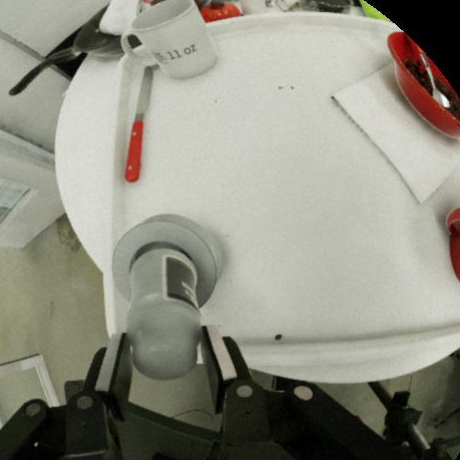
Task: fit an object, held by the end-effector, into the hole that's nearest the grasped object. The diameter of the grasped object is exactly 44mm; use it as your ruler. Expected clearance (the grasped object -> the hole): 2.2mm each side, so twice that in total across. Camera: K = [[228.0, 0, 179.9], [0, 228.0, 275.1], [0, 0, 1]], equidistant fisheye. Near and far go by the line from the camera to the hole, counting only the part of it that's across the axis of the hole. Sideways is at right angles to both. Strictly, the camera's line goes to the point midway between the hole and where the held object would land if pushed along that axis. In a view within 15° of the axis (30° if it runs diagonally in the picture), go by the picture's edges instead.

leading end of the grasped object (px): (163, 278)
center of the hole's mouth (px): (161, 274)
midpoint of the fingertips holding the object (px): (164, 341)
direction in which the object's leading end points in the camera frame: [-0.07, -0.52, 0.85]
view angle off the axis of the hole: 27 degrees
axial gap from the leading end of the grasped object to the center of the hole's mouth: 9 mm
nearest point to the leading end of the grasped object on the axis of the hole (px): (159, 280)
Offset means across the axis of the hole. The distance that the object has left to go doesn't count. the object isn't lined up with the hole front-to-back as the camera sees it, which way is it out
forward, toward the camera
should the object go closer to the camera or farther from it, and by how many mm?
farther from the camera, 3 mm
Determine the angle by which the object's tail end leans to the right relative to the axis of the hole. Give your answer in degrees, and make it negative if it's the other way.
+13
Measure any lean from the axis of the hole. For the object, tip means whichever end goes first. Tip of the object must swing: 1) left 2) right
2
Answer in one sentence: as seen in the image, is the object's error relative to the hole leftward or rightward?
Its error is rightward.
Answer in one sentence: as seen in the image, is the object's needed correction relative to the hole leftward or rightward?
Its needed correction is leftward.
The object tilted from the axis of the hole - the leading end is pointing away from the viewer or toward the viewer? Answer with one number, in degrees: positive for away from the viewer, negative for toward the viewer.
-1
